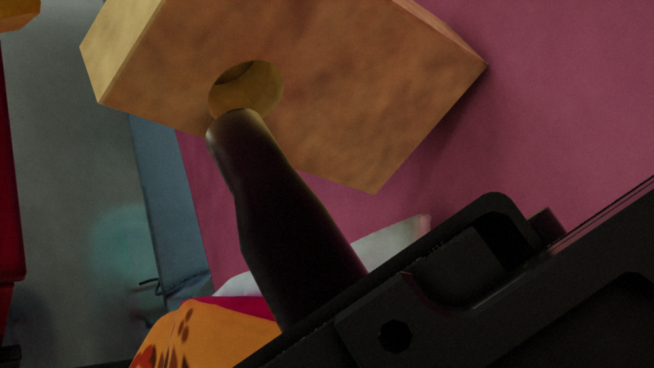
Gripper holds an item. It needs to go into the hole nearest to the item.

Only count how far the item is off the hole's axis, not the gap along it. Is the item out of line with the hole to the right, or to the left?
left
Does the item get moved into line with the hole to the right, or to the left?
right
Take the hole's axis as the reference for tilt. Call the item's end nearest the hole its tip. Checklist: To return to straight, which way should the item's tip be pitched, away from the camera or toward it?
The tip should be pitched 2.0° away from the camera.
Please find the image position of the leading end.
(233, 131)
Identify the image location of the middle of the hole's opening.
(246, 94)
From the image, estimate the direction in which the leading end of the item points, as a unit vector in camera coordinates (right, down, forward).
[-0.42, -0.68, 0.60]
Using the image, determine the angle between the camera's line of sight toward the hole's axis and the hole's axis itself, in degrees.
41.0
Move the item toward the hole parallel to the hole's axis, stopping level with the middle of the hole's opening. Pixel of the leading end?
(221, 107)
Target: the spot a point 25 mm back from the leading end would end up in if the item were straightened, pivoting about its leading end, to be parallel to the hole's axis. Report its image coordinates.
(264, 189)
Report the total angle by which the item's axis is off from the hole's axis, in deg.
2.0
